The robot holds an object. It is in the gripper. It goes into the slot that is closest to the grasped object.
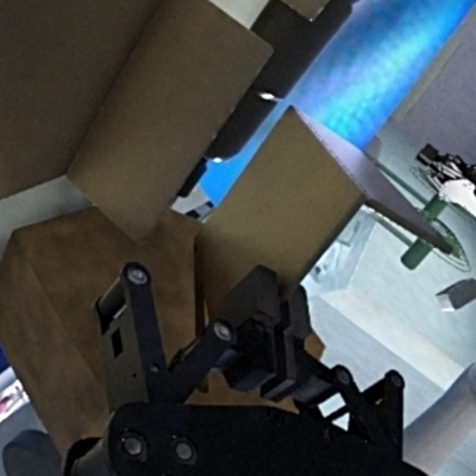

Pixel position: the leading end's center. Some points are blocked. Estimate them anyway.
[206, 295]

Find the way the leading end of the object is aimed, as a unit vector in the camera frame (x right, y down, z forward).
[-0.57, 0.80, 0.17]

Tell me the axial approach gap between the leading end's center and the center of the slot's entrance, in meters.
0.011

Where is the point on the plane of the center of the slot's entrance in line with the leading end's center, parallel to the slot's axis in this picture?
[192, 312]

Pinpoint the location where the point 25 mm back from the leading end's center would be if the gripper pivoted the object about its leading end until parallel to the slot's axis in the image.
[241, 250]

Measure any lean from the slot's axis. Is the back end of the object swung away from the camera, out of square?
Yes

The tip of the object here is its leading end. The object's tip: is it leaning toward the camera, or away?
toward

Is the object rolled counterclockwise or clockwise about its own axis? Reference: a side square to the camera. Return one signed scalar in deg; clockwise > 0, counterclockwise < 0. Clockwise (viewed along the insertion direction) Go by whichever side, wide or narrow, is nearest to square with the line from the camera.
-26

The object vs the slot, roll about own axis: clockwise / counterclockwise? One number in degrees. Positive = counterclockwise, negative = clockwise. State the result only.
-1

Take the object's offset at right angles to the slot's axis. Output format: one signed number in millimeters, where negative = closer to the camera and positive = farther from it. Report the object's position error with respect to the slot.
-7

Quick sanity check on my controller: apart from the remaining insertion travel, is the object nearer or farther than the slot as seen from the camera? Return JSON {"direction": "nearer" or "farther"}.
{"direction": "nearer"}
